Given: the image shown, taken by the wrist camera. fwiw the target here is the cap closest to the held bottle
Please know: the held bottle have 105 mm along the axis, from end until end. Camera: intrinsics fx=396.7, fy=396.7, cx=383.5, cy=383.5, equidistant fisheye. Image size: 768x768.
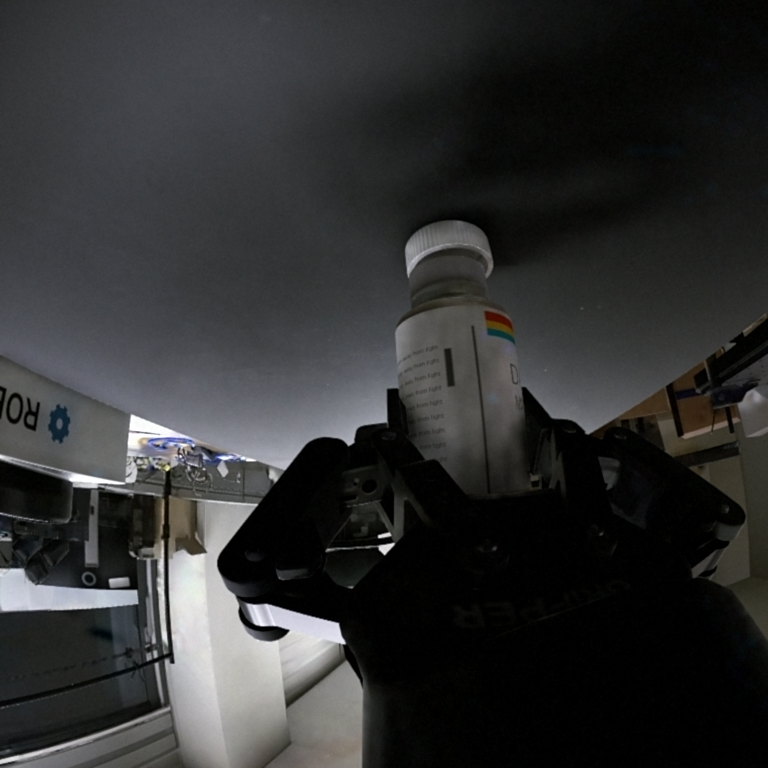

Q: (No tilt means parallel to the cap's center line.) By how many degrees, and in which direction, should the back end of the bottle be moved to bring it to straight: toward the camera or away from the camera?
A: 4°, toward the camera
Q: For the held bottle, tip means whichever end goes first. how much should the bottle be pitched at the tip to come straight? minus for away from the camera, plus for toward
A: -4°
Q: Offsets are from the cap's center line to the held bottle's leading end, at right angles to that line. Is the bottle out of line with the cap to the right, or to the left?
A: left
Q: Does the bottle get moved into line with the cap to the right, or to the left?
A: right
